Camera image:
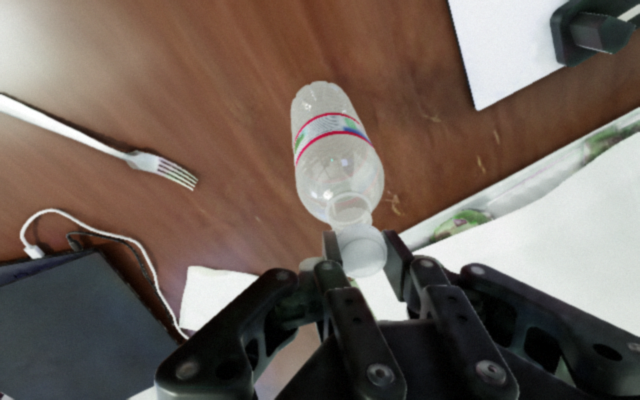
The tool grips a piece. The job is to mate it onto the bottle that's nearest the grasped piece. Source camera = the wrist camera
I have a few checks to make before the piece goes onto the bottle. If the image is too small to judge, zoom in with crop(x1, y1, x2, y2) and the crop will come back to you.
crop(300, 180, 410, 290)
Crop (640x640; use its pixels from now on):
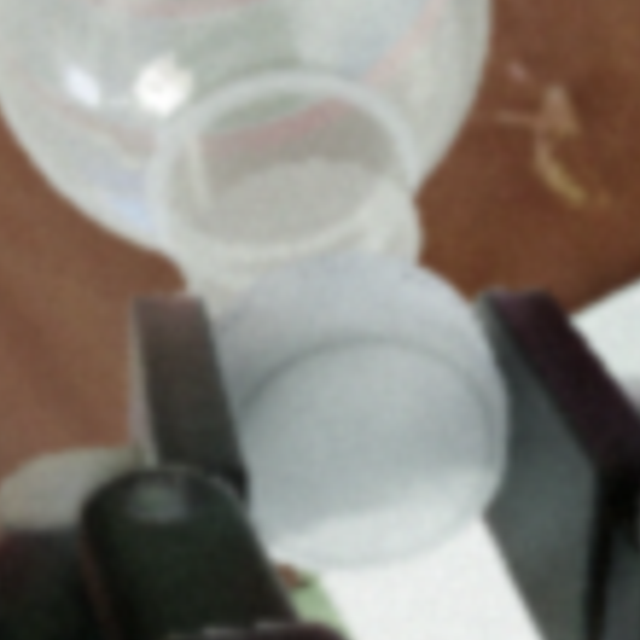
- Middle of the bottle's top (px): (302, 254)
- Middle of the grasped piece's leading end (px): (339, 385)
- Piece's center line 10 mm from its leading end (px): (357, 443)
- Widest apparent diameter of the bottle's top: 243 px
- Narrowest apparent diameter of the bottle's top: 179 px
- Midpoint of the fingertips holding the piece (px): (334, 383)
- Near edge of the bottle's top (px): (276, 164)
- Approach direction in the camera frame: [-0.10, -0.59, 0.80]
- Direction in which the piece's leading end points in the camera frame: [-0.05, -0.39, 0.92]
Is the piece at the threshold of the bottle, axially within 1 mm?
No
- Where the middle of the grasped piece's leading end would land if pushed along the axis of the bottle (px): (306, 268)
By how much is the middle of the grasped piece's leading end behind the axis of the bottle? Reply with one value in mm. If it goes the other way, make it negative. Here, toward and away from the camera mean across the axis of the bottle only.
2.0
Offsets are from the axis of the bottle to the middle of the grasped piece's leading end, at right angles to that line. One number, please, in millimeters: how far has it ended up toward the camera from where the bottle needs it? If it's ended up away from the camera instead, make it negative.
-2.0 mm
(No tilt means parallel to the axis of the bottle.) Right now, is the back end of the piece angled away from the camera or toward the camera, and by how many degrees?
Toward the camera, 14 degrees
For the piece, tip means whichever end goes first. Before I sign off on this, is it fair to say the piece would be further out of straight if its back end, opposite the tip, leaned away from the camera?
No
